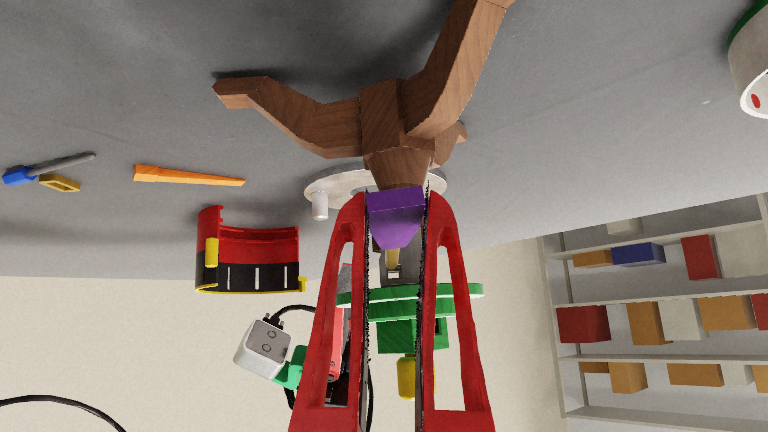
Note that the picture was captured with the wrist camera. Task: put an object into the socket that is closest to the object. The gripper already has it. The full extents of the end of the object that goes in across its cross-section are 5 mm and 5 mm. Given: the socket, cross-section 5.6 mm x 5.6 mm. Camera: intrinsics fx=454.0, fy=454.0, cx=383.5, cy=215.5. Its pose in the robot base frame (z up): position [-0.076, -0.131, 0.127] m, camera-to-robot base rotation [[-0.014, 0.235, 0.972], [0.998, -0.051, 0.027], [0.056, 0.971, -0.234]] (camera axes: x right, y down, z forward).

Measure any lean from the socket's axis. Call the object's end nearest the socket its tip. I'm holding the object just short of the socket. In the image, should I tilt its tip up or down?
Up
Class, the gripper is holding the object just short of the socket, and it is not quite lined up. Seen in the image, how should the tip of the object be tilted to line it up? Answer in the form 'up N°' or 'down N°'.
up 6°
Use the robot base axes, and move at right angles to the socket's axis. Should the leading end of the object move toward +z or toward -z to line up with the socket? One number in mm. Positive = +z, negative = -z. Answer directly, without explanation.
2.2
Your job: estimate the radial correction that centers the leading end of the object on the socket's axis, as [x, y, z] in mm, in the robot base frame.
[0.0, 1.3, 2.2]
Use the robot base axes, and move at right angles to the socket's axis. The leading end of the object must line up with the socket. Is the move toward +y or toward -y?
+y
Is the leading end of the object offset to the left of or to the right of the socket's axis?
Left
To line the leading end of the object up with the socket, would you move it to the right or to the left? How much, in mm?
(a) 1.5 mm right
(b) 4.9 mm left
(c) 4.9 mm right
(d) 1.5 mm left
a
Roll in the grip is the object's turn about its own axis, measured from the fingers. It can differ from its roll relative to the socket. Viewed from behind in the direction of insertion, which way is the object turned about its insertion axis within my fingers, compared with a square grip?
Anticlockwise
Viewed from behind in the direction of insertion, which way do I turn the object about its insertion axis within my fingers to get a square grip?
Clockwise
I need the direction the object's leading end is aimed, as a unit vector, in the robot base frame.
[0.99, 0.01, 0.11]
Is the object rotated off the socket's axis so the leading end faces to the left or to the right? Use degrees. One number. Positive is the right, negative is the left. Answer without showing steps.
0
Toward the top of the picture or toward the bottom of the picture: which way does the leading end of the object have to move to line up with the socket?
Down
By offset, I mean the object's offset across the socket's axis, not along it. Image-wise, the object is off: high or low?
High
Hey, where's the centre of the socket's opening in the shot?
x=394, y=271
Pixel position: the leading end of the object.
x=391, y=264
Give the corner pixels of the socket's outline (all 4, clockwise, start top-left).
x=387, y=265, x=400, y=264, x=401, y=277, x=388, y=278
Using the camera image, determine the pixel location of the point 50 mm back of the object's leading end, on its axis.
x=393, y=226
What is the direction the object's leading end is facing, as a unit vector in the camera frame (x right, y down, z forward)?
[0.00, 0.34, 0.94]
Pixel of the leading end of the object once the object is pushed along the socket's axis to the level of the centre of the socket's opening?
x=390, y=267
